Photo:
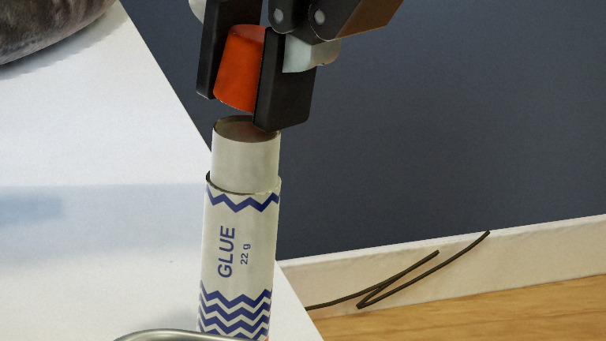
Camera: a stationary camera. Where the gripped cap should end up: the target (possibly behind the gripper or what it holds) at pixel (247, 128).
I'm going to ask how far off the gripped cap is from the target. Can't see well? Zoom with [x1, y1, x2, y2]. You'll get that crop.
[170, 40, 300, 170]
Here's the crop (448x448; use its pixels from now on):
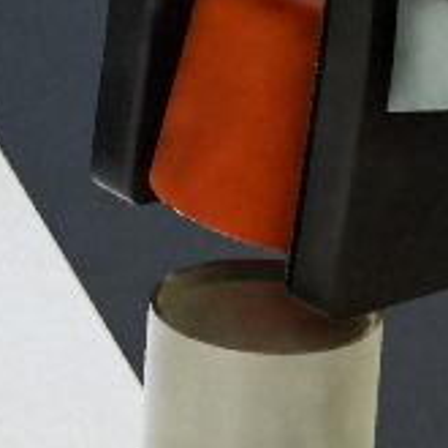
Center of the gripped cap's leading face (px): (277, 212)
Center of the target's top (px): (266, 305)
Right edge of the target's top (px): (384, 314)
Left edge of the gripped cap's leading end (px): (148, 180)
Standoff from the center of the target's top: 4.6 mm
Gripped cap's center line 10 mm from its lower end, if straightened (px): (283, 121)
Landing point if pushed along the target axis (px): (274, 253)
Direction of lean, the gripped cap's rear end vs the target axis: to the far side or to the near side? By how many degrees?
6.5° to the far side
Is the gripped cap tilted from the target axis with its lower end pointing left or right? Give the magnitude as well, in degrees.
10.3° left
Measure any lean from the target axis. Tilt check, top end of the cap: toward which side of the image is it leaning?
Right
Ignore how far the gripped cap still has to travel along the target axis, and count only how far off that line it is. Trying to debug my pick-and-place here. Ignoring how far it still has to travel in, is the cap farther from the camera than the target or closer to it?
Farther
